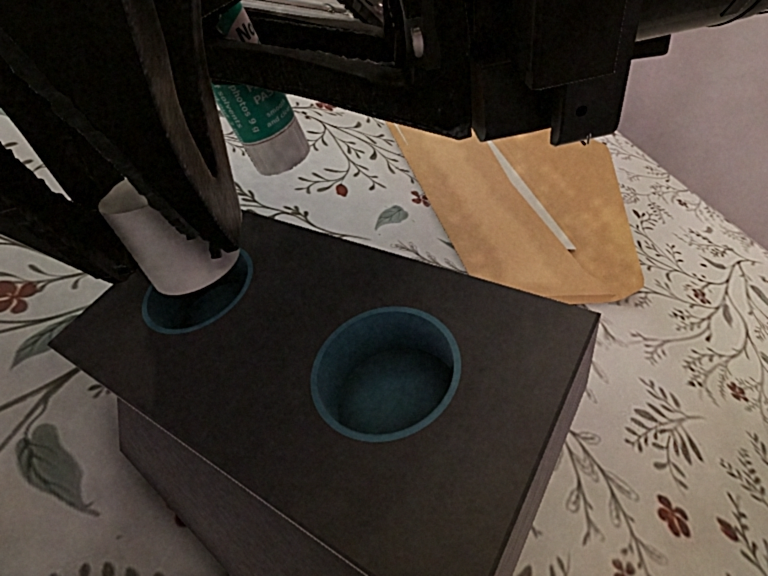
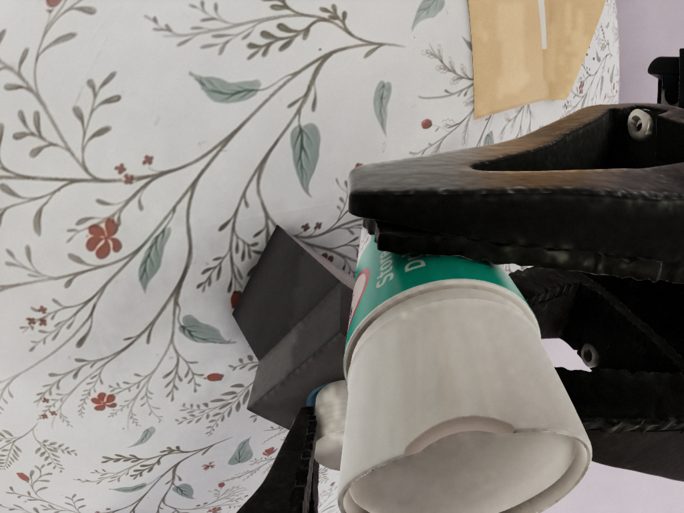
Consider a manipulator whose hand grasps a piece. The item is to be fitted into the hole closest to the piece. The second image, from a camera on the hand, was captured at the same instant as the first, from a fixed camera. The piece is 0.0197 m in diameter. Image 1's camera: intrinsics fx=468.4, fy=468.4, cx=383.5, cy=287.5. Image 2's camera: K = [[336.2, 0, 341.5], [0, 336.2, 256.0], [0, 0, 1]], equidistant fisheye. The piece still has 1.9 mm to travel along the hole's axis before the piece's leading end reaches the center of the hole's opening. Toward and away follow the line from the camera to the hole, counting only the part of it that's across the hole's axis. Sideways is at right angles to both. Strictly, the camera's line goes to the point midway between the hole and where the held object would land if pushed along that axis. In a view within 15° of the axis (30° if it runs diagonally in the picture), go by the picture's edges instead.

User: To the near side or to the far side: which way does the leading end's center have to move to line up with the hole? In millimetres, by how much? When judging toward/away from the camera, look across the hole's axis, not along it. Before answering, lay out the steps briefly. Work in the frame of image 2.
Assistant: Image 2: leading end at (347, 402), hole at (345, 405)
Image 1: leading end at (197, 265), hole at (197, 285)
Let g be the gap along the axis, d the offset away from image 2's camera, and s the offset to the right in image 2
s ≈ 0.5 mm
In image 2 it looks -1.1 mm out along the axis: 0.81 g + 0.59 d = -1.1
In image 1 it looks 3.7 mm out along the axis: 0.8 g - 0.51 d - 0.31 s = 3.7
Solving: g = 1.9 mm, d = -4.5 mm
Final answer: Far side, 4.5 mm
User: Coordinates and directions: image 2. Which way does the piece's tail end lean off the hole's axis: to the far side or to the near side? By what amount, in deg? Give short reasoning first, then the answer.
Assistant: If it were straight, the piece would be seen about 53° from end-on
It's seen about 45° from end-on
Its tail end leans 53 - 45 = 8° to the near side, so its leading end points to the far side
Final answer: Near side, 8°
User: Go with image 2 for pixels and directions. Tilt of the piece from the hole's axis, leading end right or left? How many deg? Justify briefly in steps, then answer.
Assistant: Leading end at (347, 402)
10 mm back along its center line: (347, 425)
If it were straight, that would be at (347, 428)
The difference has a component of 0.4 px right
At about 3.4 px/mm, that's 0.4 / 3.4 = 0.1 mm
Its tail end leans asin(0.1 / 10) = 1° that way, so its leading end points left
Final answer: Left, 1°
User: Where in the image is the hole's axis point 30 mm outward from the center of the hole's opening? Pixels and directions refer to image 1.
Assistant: (108, 173)
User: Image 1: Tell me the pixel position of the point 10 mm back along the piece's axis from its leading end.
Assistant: (174, 228)
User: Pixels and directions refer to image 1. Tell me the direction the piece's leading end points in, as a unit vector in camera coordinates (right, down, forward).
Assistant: [0.23, 0.73, 0.64]
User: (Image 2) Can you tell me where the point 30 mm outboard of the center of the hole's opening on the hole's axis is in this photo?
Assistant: (345, 488)
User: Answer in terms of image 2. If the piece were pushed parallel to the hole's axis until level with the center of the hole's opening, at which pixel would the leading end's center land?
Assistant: (347, 397)
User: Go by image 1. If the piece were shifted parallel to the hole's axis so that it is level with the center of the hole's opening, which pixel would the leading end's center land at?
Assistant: (201, 270)
